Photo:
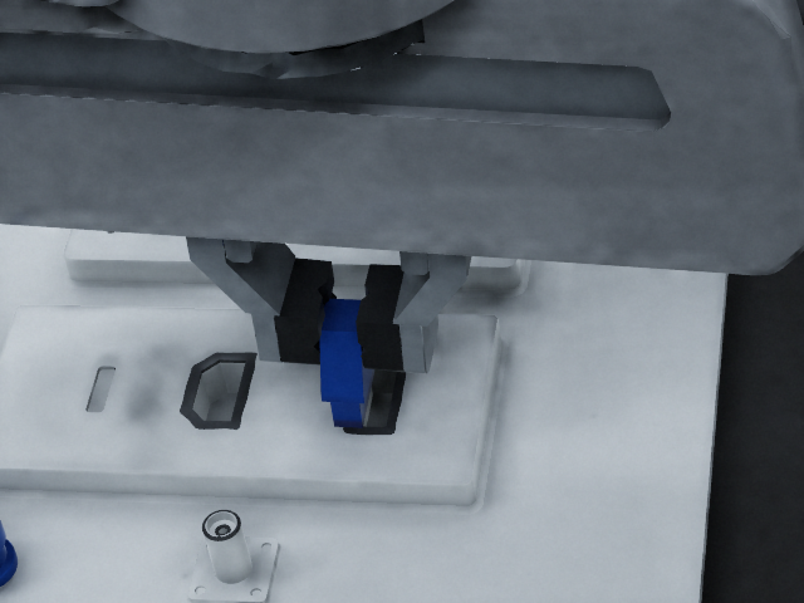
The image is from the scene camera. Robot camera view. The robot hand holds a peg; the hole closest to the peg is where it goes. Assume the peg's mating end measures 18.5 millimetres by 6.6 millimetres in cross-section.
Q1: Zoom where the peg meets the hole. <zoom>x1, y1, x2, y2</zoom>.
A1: <zoom>250, 240, 460, 450</zoom>
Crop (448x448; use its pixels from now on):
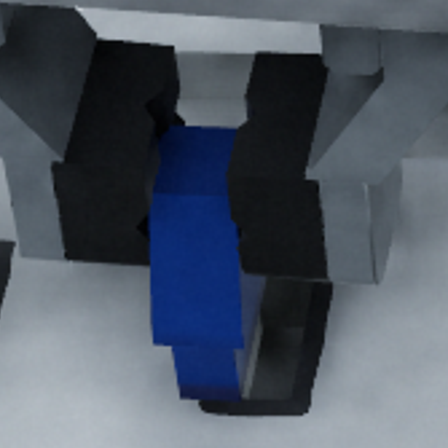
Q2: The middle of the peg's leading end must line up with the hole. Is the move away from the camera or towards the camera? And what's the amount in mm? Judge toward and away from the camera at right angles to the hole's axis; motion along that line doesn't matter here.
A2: Away, 0.7 mm
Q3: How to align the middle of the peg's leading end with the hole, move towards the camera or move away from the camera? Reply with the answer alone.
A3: Away
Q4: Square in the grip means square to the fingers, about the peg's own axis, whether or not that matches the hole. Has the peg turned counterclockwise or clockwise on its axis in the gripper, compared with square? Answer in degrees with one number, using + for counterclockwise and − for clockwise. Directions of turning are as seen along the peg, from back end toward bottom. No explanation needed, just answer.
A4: 1.6
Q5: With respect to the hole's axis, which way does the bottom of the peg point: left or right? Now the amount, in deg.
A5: Left, 2.4°
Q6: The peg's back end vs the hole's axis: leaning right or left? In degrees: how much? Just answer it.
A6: Right, 2.4°
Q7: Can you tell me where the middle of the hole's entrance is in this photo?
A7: (270, 329)
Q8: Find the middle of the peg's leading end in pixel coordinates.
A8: (224, 334)
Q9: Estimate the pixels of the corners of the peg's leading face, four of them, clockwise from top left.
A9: (206, 269), (267, 272), (241, 401), (179, 398)
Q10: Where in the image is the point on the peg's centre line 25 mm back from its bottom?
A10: (200, 169)
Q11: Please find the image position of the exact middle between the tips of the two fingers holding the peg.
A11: (215, 235)
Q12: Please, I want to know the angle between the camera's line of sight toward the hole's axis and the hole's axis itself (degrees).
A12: 42.2°
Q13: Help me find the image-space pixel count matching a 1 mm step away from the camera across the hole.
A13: 7.0
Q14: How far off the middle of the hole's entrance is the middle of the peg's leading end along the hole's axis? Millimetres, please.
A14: 1.4 mm
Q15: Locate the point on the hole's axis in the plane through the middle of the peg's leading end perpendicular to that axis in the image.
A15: (268, 320)
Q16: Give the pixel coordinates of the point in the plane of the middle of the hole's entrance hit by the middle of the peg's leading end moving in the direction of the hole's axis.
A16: (225, 343)
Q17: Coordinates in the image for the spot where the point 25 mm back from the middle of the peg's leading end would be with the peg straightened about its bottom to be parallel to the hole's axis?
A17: (190, 173)
